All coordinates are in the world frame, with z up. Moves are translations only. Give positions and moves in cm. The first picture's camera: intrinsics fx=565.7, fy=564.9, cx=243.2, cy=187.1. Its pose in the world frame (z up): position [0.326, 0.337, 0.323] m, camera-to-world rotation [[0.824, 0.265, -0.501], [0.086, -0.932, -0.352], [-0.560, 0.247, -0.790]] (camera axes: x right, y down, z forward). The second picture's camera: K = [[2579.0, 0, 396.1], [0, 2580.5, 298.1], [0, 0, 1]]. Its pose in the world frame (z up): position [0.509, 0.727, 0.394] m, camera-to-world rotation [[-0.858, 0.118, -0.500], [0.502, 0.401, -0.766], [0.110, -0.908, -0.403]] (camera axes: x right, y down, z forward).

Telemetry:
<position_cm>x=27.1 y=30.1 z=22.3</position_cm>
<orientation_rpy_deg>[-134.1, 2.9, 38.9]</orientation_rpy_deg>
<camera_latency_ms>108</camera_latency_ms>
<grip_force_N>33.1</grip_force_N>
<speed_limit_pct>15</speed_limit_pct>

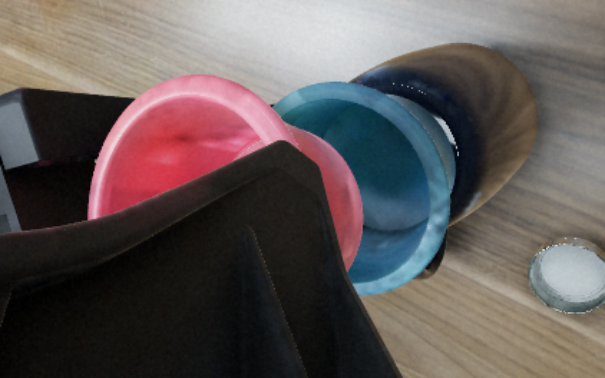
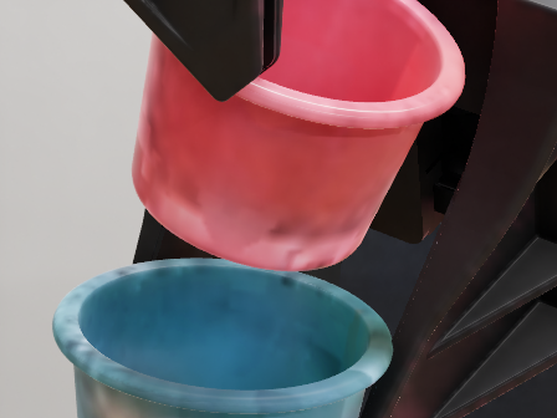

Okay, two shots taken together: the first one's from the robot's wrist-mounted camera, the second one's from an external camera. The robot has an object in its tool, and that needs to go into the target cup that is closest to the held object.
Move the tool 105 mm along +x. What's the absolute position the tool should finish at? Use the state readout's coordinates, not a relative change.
x=37.6 y=30.1 z=22.3

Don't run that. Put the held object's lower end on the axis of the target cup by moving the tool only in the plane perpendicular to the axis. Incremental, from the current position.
x=0.3 y=0.0 z=0.0
